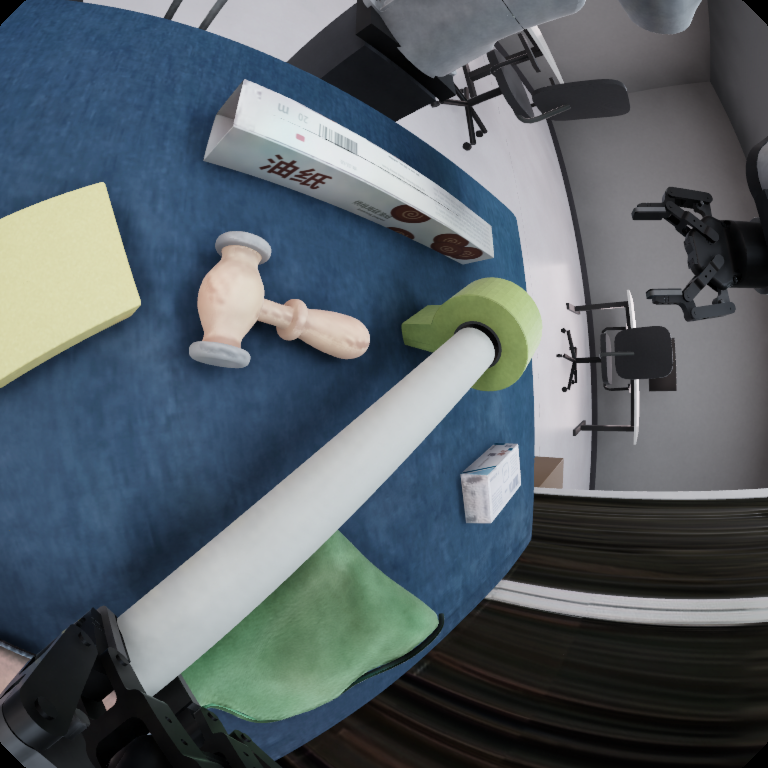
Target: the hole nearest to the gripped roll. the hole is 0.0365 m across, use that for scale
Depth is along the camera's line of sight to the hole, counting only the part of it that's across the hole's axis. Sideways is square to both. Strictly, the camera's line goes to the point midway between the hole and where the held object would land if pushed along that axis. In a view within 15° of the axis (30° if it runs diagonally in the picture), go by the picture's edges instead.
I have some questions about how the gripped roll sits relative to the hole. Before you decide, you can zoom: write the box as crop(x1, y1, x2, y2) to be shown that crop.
crop(390, 280, 560, 450)
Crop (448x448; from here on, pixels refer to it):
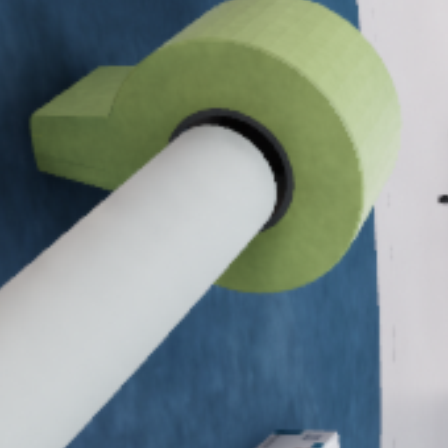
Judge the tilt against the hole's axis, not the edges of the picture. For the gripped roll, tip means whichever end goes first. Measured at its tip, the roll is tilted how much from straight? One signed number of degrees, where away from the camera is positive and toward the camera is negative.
-3°
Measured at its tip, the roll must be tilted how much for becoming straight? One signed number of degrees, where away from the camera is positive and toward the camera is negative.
+3°
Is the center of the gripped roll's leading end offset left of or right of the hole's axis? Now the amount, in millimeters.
0.2 mm left
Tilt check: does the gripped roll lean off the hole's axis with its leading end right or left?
right
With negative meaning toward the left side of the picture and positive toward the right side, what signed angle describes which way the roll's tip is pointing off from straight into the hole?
+2°
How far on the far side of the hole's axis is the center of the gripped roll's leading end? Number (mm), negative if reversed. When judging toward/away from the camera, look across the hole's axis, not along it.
0.9
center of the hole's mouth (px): (228, 173)
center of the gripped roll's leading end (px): (220, 181)
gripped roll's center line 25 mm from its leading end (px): (180, 221)
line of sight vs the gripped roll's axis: 38°
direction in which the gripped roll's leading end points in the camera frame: [0.61, -0.50, 0.61]
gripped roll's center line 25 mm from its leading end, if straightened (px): (184, 221)
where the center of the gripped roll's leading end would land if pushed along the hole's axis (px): (226, 174)
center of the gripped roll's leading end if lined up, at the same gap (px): (222, 179)
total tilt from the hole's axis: 3°
